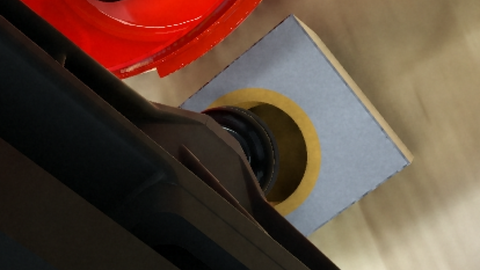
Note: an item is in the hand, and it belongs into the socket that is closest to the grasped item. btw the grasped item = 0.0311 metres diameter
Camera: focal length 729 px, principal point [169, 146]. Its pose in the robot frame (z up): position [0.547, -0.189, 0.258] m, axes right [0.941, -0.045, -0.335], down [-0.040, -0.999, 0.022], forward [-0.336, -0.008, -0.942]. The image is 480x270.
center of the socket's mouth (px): [252, 155]
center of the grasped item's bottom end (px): [228, 158]
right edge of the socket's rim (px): [307, 156]
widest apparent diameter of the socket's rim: 109 px
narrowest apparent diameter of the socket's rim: 106 px
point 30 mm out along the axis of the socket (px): [225, 159]
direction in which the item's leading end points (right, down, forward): [0.39, -0.05, 0.92]
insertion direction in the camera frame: [0.33, -0.02, 0.94]

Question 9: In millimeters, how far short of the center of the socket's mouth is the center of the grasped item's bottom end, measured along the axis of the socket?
Can't tell exactly from nearly end-on: about 0 to 10 mm. A side view would settle it.
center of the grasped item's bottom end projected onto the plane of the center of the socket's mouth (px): [230, 158]

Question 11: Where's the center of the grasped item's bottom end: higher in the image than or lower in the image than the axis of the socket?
lower

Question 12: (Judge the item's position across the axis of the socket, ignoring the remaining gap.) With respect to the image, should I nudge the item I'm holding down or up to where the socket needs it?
up

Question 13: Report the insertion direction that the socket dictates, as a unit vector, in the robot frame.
[0.00, 0.00, -1.00]

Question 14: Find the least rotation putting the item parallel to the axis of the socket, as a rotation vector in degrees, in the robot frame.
[-1, 4, 0]

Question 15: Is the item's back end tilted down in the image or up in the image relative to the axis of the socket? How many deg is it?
down, 1°
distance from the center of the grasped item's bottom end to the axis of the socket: 6.8 mm
